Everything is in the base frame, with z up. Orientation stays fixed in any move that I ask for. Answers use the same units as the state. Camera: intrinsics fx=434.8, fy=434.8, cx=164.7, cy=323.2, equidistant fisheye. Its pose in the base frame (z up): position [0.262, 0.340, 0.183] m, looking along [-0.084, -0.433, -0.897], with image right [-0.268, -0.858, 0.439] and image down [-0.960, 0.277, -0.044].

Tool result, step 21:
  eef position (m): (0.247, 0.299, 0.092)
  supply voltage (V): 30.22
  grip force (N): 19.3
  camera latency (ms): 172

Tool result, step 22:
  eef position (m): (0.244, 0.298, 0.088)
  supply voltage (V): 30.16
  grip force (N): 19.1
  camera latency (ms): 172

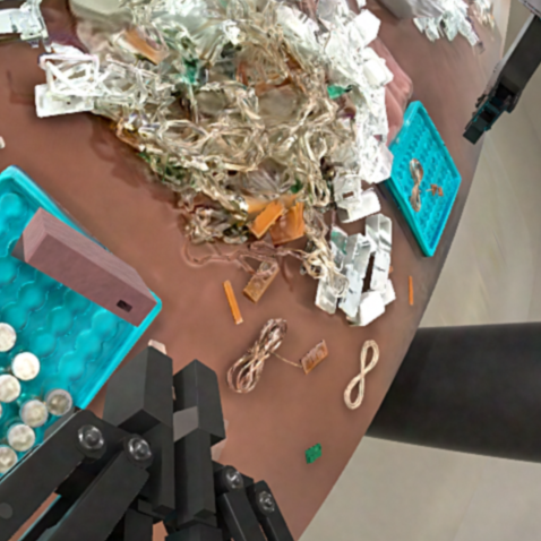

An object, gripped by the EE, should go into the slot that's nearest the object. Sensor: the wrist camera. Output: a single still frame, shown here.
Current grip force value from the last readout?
19.1 N
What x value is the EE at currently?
0.244
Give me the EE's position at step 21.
(0.247, 0.299, 0.092)
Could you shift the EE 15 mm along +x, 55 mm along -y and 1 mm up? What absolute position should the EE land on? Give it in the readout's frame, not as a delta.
(0.259, 0.243, 0.089)
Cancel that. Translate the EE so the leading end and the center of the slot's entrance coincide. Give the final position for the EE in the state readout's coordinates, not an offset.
(0.255, 0.297, 0.071)
